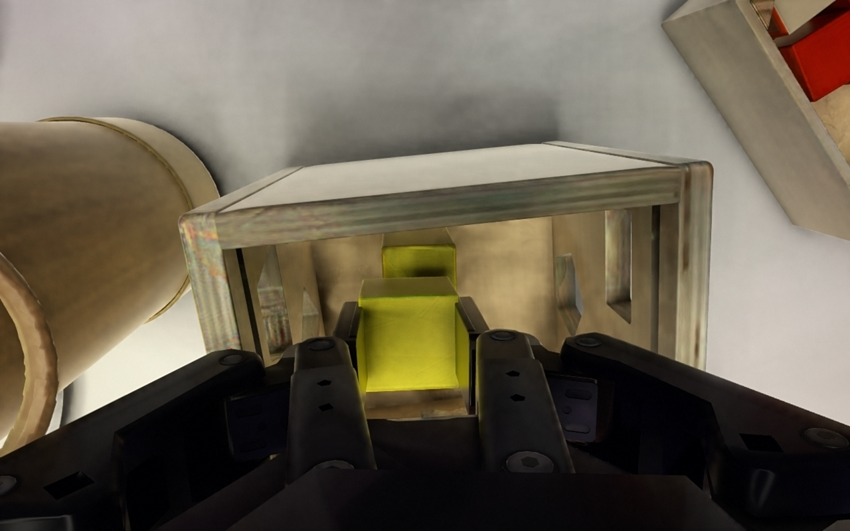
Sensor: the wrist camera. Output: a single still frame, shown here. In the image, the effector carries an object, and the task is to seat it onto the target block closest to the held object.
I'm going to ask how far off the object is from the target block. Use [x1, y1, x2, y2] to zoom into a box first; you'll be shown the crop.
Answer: [330, 210, 530, 410]
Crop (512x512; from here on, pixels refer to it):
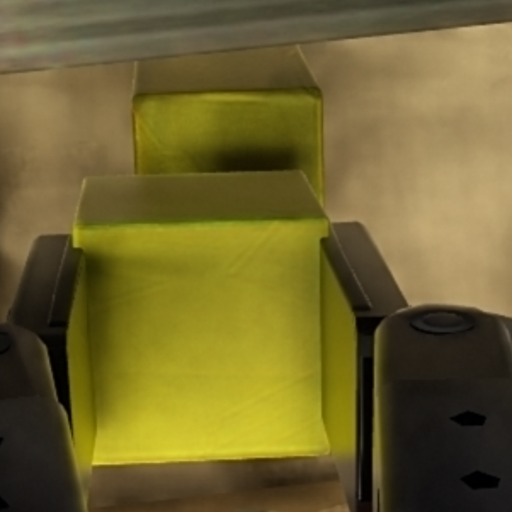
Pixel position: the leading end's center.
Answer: (196, 277)
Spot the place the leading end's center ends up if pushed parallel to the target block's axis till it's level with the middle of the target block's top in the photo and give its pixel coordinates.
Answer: (192, 213)
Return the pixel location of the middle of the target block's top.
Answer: (230, 183)
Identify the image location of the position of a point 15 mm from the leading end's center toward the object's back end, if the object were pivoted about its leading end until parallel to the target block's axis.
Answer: (198, 319)
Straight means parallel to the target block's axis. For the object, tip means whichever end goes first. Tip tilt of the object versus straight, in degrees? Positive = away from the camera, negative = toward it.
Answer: +4°
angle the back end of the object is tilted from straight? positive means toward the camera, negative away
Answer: +4°
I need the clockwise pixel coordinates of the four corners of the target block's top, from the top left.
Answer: (130, 95), (323, 88), (326, 268), (139, 276)
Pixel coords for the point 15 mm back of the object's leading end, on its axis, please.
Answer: (200, 310)
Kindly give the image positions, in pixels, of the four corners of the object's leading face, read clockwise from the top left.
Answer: (82, 175), (303, 168), (305, 375), (91, 383)
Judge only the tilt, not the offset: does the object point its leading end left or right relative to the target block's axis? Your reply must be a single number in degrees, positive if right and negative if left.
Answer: -1
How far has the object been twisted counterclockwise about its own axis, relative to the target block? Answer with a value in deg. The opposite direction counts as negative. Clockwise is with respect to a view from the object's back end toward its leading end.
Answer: -1
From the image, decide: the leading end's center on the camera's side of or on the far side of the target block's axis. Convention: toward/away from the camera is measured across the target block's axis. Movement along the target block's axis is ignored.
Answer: far side
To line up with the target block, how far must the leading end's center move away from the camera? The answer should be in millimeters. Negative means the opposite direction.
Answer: -4.2
